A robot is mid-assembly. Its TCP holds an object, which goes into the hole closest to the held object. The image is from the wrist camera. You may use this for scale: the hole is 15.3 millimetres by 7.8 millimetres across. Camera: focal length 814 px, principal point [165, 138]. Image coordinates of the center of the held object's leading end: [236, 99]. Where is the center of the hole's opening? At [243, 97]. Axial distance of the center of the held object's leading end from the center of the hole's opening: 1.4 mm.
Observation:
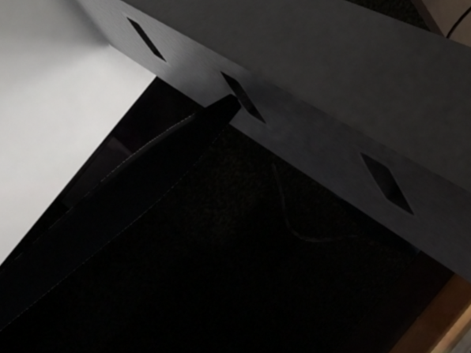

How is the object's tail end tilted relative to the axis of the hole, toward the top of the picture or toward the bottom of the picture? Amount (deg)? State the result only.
up, 3°

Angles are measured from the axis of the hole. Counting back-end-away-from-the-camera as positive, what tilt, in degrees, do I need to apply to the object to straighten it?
3 degrees

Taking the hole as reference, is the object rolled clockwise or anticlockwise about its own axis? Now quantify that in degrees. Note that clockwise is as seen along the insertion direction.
0°

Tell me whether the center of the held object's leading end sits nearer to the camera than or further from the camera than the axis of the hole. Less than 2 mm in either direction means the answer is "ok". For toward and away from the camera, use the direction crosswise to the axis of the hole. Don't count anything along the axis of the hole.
ok
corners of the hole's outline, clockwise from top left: [217, 69], [237, 80], [267, 125], [247, 112]
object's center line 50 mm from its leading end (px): [66, 247]
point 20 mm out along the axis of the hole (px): [179, 159]
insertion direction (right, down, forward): [0.71, -0.69, 0.11]
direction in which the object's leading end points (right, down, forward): [0.75, -0.64, 0.17]
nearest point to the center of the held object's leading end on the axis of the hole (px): [238, 101]
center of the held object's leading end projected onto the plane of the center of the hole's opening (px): [240, 95]
